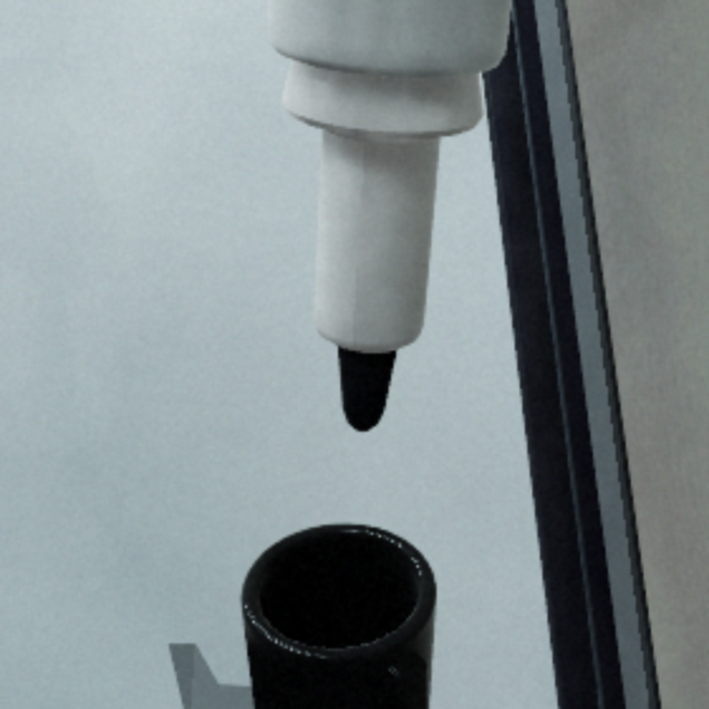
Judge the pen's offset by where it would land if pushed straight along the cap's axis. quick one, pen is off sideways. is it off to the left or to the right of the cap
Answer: to the right
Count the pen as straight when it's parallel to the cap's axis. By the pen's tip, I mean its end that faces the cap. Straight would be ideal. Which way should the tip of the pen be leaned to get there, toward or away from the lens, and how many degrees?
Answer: Away from the lens, 9°
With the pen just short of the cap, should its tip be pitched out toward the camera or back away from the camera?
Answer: Back away from the camera
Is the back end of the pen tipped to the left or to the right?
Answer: right
